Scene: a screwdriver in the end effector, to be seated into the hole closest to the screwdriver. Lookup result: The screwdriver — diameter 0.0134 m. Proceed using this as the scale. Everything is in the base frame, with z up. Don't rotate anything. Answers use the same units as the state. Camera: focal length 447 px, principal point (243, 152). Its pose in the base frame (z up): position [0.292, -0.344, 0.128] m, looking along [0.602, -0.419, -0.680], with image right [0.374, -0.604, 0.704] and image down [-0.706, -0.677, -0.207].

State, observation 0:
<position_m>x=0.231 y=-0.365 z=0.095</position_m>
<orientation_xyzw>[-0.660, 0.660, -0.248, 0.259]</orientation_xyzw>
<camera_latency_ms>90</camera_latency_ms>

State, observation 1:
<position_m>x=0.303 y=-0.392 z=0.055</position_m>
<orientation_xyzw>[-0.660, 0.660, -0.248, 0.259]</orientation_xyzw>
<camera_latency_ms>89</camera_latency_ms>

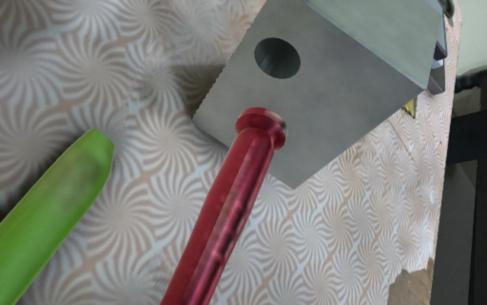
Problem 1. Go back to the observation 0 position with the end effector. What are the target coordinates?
x=0.231 y=-0.365 z=0.095
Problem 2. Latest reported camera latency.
89 ms
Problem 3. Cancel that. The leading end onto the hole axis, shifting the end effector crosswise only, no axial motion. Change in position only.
x=0.000 y=0.005 z=-0.003
